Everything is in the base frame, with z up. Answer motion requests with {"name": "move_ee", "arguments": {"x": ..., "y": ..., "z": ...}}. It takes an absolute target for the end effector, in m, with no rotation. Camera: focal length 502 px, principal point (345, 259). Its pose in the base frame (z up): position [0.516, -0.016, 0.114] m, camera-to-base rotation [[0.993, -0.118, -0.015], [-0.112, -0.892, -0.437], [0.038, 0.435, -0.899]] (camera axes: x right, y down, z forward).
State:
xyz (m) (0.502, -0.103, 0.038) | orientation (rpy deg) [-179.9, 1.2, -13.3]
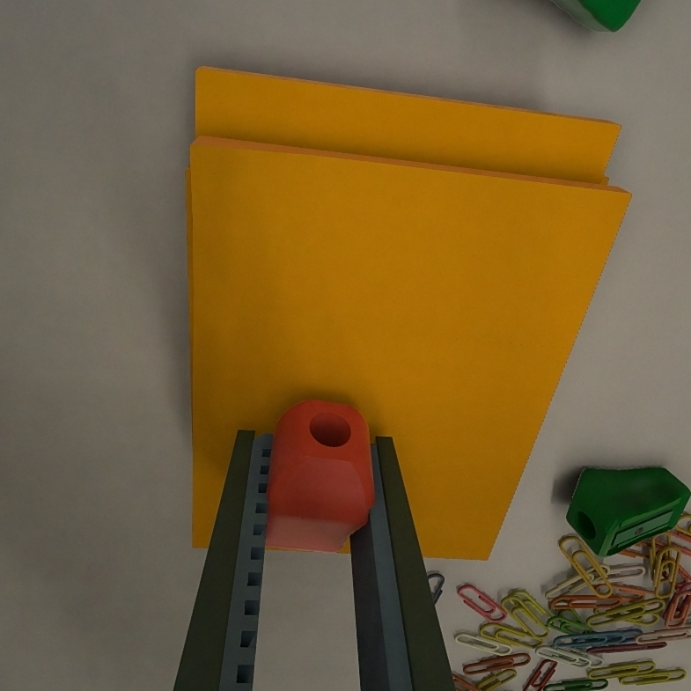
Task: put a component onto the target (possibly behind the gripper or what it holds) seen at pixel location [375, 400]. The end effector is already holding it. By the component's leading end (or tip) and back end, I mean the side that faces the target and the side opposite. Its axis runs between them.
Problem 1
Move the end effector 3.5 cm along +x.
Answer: {"name": "move_ee", "arguments": {"x": 0.537, "y": -0.103, "z": 0.038}}

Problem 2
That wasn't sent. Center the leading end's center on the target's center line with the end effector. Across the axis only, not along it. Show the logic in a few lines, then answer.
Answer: Now at (0.502, -0.103, 0.038)
Move by (0.015, 0.011, 0.000)
x: 0.502 + 0.015 = 0.517
y: -0.103 + 0.011 = -0.092
z: 0.038 + 0.000 = 0.038
Answer: {"name": "move_ee", "arguments": {"x": 0.517, "y": -0.092, "z": 0.038}}
